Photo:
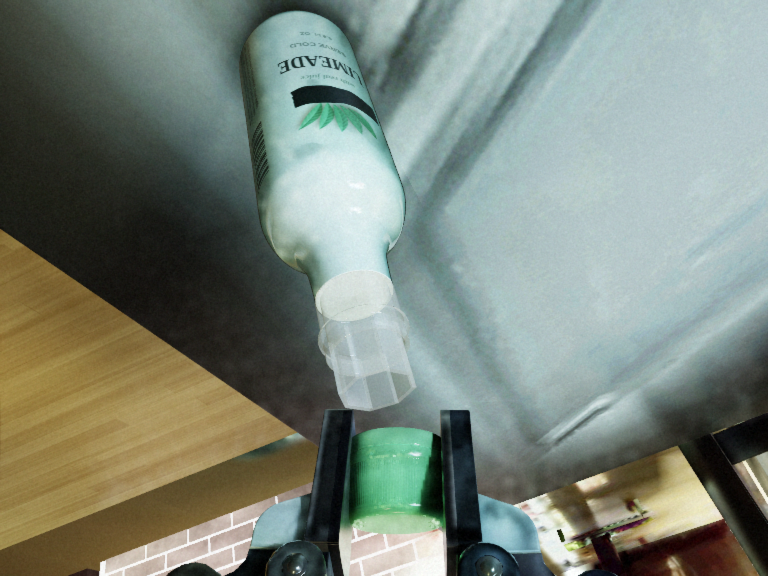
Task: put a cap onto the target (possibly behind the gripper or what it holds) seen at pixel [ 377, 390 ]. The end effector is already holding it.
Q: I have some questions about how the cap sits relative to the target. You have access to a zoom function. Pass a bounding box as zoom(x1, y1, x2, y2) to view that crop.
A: zoom(330, 326, 580, 576)
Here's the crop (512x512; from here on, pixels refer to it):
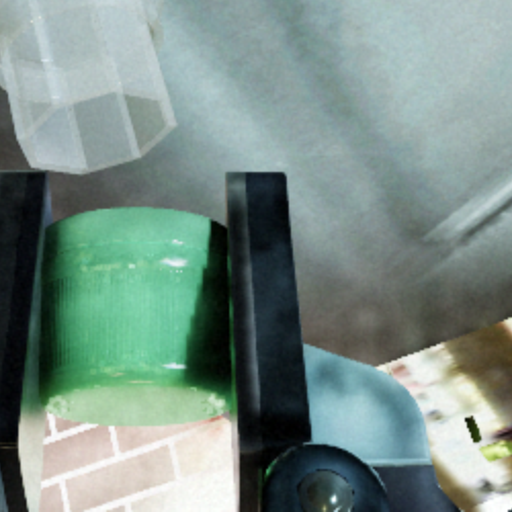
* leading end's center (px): (135, 242)
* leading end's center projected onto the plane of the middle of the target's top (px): (115, 163)
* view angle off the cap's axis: 71 degrees
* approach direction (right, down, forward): [-0.22, -0.75, 0.62]
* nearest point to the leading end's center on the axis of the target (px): (118, 213)
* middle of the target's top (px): (98, 132)
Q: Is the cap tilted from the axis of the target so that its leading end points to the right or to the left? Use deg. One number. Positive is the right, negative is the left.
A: +13
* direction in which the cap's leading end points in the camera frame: [0.00, -0.83, 0.55]
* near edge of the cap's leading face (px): (124, 206)
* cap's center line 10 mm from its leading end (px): (136, 322)
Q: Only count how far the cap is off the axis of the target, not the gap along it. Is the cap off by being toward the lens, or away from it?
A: Away from the lens, 9.2 mm.
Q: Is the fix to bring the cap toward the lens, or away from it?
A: Toward the lens, 9.2 mm.
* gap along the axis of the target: 11.3 mm
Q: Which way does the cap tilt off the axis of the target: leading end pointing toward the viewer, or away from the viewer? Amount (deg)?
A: toward, 4 degrees
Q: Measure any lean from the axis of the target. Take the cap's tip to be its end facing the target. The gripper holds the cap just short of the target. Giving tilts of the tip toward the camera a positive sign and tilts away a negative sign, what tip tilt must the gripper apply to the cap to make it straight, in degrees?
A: -4°
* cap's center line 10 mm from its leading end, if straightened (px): (154, 317)
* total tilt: 14 degrees
